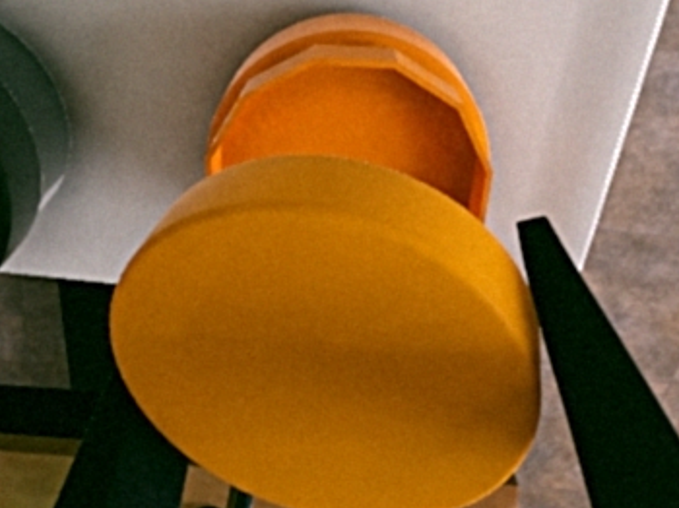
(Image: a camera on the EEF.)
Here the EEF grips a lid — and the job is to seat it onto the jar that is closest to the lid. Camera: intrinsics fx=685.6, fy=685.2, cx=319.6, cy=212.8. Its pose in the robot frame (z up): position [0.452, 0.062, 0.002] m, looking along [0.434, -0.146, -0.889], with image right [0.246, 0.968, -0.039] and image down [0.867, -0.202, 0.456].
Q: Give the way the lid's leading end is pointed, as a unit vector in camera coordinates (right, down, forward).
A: [0.24, -0.55, 0.80]
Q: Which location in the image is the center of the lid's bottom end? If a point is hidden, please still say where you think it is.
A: (332, 325)
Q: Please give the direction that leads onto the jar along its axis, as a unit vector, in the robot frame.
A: [0.00, 0.00, -1.00]
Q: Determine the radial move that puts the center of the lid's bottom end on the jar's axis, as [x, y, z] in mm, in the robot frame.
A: [-6.9, 4.1, 0.0]
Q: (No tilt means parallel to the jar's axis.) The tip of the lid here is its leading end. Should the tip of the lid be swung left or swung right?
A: It should be swung left.
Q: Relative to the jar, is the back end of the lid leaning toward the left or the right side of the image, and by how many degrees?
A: Toward the left side, 12 degrees
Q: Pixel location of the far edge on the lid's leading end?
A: (334, 451)
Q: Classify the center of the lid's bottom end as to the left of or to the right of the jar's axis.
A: Left
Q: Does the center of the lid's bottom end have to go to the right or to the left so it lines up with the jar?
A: Right
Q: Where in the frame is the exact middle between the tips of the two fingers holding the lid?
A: (338, 272)
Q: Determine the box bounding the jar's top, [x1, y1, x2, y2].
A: [204, 56, 492, 317]
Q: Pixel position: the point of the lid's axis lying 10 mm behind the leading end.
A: (319, 364)
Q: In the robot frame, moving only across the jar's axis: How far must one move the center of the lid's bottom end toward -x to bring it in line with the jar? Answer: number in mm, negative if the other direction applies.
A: 6.9
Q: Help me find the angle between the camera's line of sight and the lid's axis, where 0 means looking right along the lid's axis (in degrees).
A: 45
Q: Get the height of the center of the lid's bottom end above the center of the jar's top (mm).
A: 38.0
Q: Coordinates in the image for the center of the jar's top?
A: (346, 199)
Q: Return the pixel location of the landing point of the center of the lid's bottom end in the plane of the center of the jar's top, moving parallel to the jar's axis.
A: (336, 228)
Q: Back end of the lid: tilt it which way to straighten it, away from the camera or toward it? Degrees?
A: Toward the camera, 7°
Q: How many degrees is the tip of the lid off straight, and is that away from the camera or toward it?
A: 7°, toward the camera
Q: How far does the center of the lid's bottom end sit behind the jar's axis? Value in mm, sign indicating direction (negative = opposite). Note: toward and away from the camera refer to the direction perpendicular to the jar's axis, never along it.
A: 7.7
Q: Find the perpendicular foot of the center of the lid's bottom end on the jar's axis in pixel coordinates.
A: (345, 291)
